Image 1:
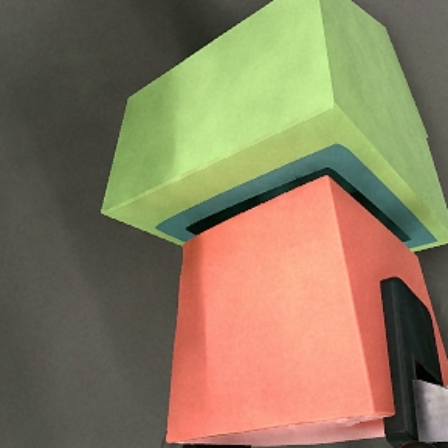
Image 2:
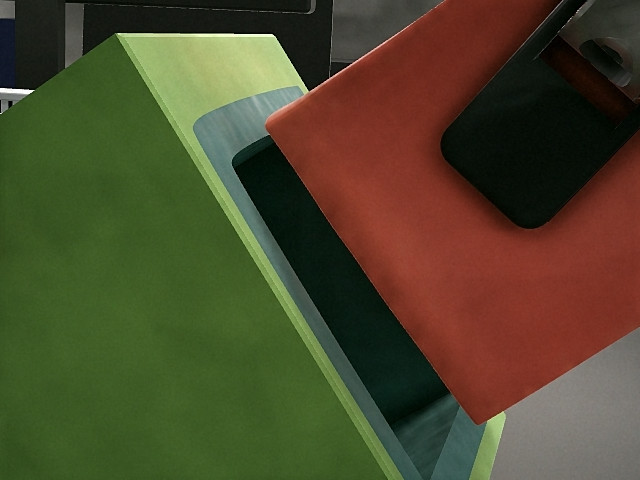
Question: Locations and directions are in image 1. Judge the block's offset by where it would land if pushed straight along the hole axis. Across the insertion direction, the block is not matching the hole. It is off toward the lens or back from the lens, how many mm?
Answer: Toward the lens, 4.0 mm.
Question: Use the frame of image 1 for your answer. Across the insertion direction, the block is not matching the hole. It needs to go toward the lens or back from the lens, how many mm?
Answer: Back from the lens, 4.0 mm.
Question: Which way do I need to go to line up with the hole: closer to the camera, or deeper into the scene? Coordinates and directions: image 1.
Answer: Deeper into the scene.
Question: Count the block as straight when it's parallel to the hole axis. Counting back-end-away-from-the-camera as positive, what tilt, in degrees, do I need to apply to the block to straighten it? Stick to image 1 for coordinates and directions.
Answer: 5 degrees
